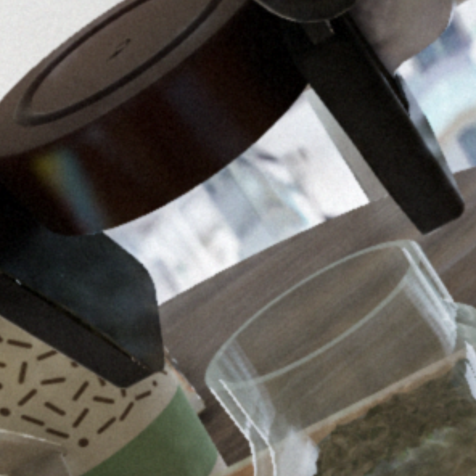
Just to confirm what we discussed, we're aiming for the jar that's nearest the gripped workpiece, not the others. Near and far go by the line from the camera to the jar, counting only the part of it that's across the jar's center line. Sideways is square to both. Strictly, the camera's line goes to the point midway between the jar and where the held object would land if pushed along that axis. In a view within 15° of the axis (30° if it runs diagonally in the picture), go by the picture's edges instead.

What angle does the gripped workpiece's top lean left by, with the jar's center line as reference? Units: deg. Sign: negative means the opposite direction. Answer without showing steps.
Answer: 4
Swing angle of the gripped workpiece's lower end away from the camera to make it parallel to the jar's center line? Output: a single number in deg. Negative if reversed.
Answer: -16
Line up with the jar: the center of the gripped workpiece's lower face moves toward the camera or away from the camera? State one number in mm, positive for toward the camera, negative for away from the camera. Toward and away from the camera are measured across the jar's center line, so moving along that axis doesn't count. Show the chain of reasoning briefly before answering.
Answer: Lower end at [181, 122], jar at [313, 310]
Gap along the axis ≈ 33.4 mm
Pushed straight on, it lands at [314, 321]
Its miss has a component of 9.5 px toward the camera
Scale that way ≈ 1.89 px/mm
Offset = 9.5 / 1.89 = 5.0 mm
Final answer: -5.0
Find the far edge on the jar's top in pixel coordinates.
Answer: [295, 284]
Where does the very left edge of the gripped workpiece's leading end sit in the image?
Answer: [42, 219]
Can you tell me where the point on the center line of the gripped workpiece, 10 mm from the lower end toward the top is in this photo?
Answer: [132, 60]
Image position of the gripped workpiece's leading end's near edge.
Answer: [219, 174]
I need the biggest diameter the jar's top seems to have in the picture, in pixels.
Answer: 253 px
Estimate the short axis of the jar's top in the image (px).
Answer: 71 px
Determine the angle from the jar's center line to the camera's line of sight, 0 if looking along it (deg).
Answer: 74°
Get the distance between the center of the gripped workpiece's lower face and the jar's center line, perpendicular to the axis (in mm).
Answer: 5.1 mm
